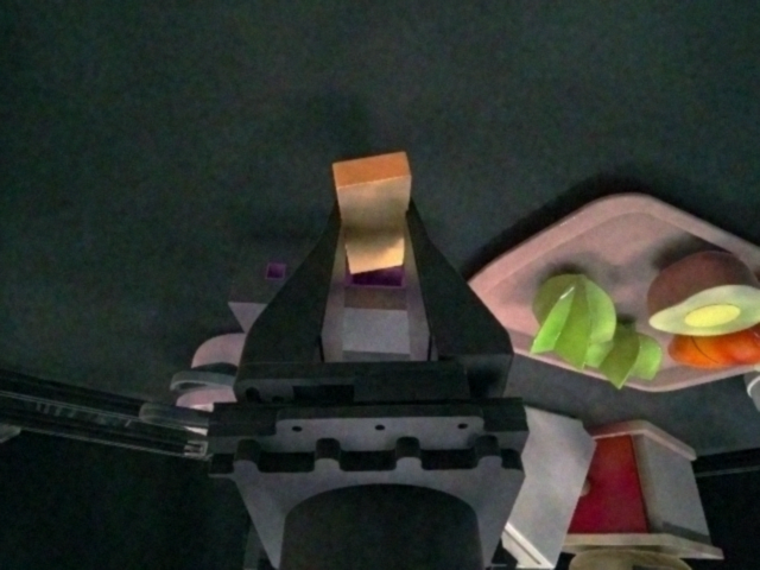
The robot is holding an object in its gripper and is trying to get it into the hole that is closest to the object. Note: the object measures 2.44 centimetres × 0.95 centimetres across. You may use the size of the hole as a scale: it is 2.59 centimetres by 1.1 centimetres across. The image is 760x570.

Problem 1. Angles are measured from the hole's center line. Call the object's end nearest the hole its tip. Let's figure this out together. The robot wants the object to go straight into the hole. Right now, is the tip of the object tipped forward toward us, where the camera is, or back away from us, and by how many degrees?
Back away from us, 11 degrees.

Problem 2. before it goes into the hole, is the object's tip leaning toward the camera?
no

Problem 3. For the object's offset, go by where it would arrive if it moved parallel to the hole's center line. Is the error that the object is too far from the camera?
No

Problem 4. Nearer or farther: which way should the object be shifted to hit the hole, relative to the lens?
Farther

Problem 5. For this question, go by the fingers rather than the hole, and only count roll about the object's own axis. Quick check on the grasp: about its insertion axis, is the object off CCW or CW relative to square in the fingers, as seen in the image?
CCW

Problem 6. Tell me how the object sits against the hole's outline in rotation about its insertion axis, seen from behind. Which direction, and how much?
Counterclockwise, 14 degrees
